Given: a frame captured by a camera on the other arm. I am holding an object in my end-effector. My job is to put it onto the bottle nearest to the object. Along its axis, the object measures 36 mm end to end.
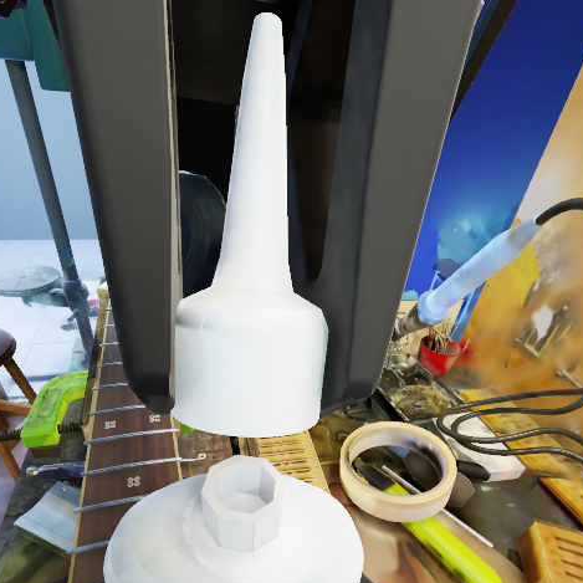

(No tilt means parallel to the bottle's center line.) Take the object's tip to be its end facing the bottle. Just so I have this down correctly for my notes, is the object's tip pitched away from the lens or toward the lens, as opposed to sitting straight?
Toward
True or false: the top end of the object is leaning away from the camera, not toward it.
True
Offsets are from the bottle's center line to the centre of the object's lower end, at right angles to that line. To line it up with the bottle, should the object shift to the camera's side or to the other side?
the other side
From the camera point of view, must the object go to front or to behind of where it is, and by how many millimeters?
To behind, 2.4 mm
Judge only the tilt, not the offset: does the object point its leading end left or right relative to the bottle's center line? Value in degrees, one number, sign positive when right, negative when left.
-1
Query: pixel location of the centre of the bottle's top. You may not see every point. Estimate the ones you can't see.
[244, 486]
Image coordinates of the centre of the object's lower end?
[245, 409]
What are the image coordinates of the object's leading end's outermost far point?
[245, 390]
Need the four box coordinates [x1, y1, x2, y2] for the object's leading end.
[170, 390, 318, 437]
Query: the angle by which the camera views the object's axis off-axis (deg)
72
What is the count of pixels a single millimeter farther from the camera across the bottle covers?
5.6
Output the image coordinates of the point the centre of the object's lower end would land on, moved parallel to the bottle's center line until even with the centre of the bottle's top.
[242, 500]
